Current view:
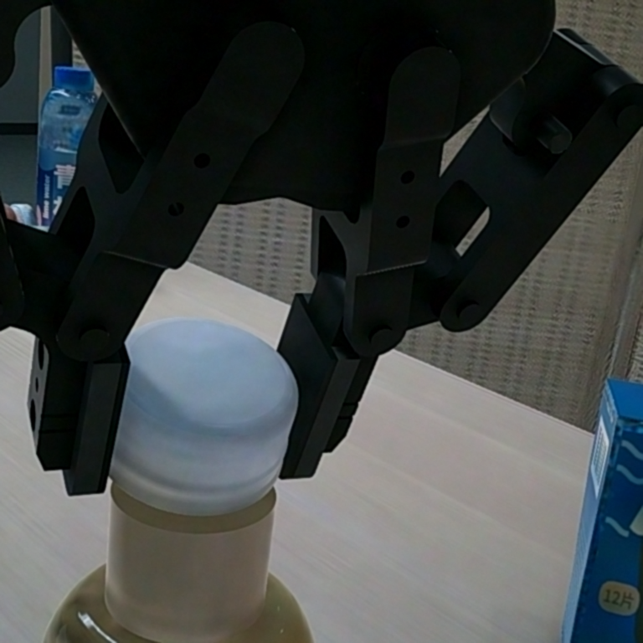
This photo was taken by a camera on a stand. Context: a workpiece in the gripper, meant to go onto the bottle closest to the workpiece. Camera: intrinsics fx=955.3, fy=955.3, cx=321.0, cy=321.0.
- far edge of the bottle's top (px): (197, 452)
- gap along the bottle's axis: 8.1 mm
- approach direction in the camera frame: [-0.12, 0.94, 0.31]
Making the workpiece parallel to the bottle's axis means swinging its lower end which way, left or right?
right
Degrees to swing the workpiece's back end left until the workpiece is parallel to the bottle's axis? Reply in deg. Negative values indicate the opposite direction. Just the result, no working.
+7.2
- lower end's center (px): (188, 444)
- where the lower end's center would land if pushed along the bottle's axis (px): (186, 477)
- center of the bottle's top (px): (194, 490)
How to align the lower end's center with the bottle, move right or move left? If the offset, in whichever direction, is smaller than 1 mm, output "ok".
right
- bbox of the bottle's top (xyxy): [110, 452, 276, 533]
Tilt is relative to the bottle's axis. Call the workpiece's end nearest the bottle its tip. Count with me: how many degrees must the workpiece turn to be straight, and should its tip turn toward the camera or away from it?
17.0 degrees, toward the camera.
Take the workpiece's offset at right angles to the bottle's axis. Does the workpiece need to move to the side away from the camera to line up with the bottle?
No
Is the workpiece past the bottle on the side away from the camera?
Yes
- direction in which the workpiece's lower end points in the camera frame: [-0.26, 0.79, 0.55]
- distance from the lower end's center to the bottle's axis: 5.6 mm
